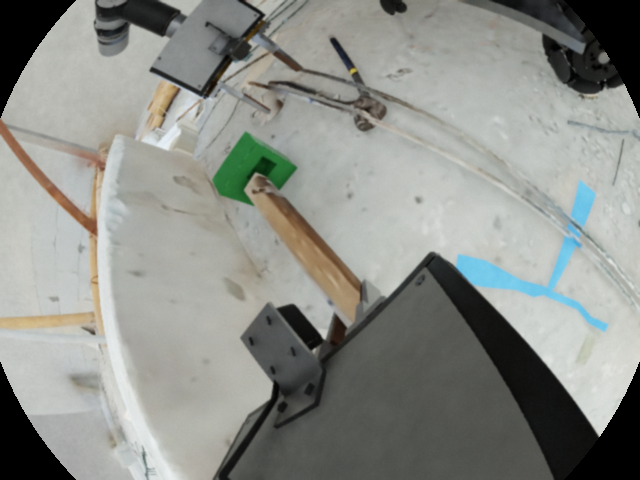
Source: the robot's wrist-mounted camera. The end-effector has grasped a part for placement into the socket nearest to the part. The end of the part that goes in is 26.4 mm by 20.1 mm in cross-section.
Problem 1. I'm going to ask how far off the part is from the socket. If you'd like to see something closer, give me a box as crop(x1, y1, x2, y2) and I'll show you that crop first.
crop(200, 140, 300, 240)
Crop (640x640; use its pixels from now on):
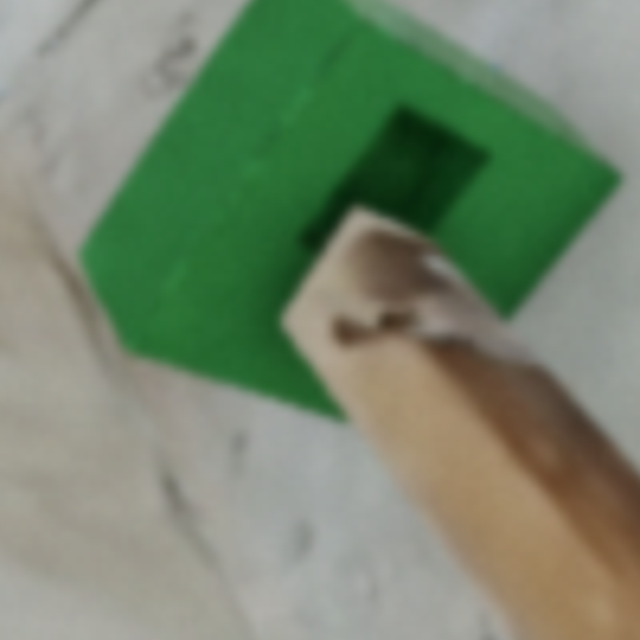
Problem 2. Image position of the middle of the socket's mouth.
x=395, y=197
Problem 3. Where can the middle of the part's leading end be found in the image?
x=355, y=278
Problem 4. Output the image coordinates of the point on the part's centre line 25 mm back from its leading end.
x=409, y=351
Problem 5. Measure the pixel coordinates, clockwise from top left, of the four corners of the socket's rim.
x=400, y=102, x=493, y=154, x=392, y=284, x=295, y=242
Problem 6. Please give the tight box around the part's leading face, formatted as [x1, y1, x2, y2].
[278, 205, 432, 347]
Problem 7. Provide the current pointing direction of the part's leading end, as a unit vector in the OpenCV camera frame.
[-0.56, -0.67, 0.49]
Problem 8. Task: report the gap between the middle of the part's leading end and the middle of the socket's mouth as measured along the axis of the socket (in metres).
0.0032
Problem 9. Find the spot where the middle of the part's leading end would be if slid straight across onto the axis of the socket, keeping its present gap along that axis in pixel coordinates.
x=402, y=206
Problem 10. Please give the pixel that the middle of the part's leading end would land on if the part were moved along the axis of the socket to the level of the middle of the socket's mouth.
x=348, y=269
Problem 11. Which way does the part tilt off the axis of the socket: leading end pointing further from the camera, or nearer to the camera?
further
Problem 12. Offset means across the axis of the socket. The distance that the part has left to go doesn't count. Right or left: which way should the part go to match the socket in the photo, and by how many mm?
Right, 15.2 mm
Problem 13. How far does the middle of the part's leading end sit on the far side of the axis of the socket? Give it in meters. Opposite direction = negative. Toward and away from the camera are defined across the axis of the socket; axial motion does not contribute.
0.0073
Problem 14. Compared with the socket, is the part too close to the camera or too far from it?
Too far
